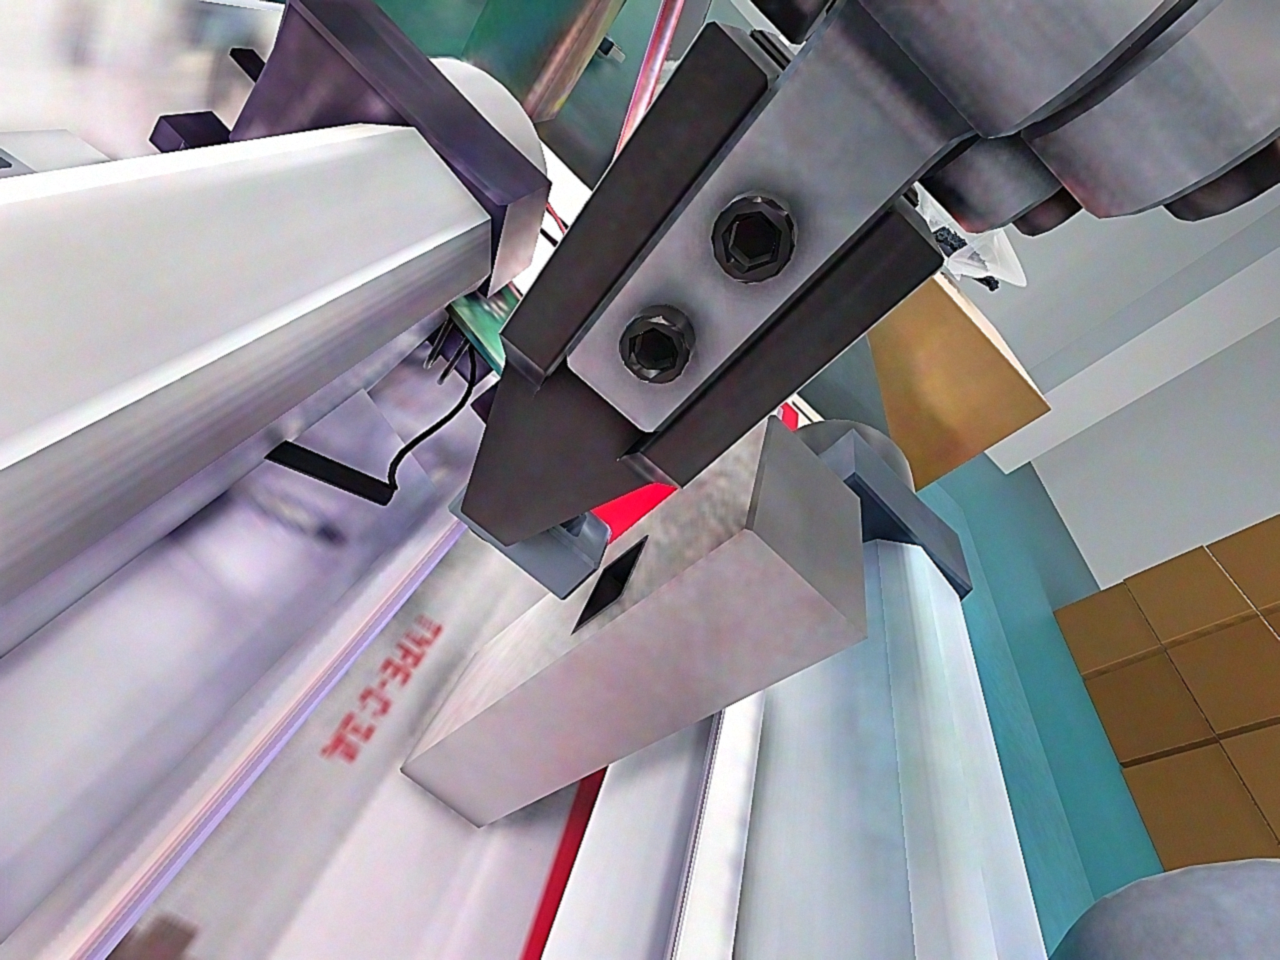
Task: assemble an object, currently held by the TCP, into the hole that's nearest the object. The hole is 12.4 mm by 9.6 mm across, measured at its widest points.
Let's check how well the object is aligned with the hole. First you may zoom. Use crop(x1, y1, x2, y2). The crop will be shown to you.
crop(520, 490, 690, 660)
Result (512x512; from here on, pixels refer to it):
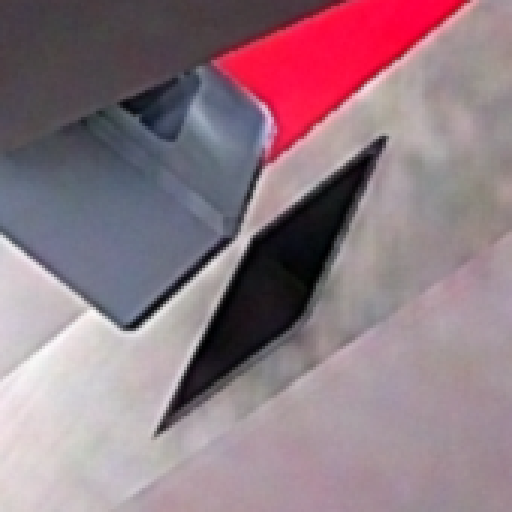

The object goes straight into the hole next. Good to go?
No. Twist the object 9.3° clockwise, as seen from its back end. Then guide it straight in.

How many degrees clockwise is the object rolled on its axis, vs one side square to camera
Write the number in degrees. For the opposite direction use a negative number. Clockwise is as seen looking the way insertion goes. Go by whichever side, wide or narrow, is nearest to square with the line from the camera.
33.7
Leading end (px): (212, 223)
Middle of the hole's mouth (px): (275, 278)
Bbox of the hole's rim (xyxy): [168, 146, 377, 417]
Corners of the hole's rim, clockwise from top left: (254, 241), (377, 146), (301, 321), (168, 417)
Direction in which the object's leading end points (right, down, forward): [0.74, 0.64, 0.19]
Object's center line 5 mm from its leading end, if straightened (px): (130, 153)
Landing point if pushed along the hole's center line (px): (274, 277)
